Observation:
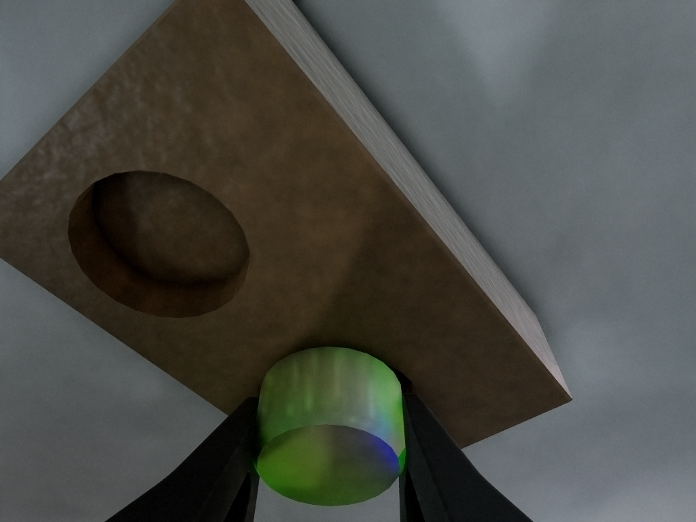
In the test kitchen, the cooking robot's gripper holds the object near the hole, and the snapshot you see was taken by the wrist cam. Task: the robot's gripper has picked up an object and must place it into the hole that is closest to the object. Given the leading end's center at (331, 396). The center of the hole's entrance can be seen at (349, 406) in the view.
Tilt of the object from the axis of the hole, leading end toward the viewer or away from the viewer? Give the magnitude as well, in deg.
Toward, 1 degree
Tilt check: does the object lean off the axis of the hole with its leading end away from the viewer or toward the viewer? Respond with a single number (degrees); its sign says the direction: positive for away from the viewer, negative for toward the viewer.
-1
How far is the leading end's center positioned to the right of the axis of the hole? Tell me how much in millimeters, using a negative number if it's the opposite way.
-4
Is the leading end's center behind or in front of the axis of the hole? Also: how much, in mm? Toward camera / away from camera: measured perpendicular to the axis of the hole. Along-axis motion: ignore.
In front, 4 mm
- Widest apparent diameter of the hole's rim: 140 px
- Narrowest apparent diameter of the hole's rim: 92 px
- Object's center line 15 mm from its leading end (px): (328, 459)
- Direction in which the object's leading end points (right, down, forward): [0.01, -0.59, 0.81]
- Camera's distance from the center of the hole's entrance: 12.0 cm
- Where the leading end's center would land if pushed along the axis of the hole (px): (331, 394)
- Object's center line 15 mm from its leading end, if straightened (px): (329, 458)
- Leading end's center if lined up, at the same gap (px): (349, 409)
